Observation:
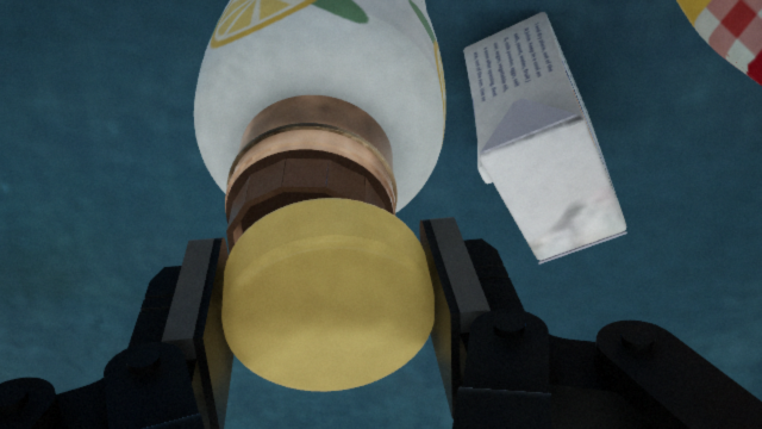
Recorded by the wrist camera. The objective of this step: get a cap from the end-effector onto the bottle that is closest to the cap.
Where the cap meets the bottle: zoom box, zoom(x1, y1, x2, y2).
zoom(100, 0, 510, 410)
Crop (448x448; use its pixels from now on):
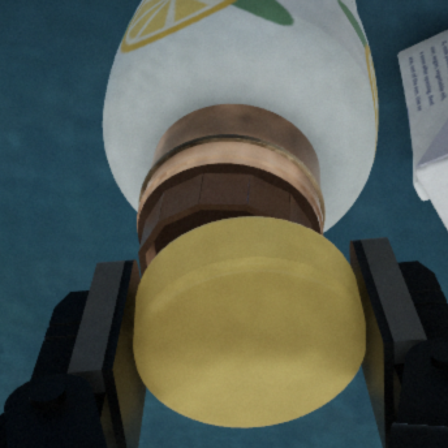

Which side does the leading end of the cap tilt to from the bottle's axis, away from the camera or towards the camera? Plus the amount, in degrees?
Away, 2 degrees

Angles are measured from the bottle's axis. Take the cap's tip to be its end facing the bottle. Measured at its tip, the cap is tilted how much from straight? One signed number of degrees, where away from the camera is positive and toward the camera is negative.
+2°

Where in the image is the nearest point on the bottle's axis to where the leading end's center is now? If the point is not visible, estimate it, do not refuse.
[220, 318]

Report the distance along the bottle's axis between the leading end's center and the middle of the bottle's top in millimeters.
13 mm

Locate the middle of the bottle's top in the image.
[225, 271]

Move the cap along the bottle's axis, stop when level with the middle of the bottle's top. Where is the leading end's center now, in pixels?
[251, 254]

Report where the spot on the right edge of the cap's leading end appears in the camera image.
[355, 302]

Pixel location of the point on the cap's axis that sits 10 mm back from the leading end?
[251, 339]

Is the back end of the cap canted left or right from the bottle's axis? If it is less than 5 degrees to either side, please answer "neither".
Right

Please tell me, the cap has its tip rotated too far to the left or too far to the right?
Too far to the left.

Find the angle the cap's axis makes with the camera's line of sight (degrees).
42 degrees

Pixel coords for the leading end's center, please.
[247, 301]

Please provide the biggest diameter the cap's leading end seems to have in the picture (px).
221 px

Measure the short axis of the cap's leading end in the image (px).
163 px

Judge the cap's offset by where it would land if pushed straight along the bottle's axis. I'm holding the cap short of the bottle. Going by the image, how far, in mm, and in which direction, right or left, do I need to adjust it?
5 mm, left

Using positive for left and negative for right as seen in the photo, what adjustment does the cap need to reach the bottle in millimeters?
+5 mm

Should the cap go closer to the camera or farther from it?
Farther
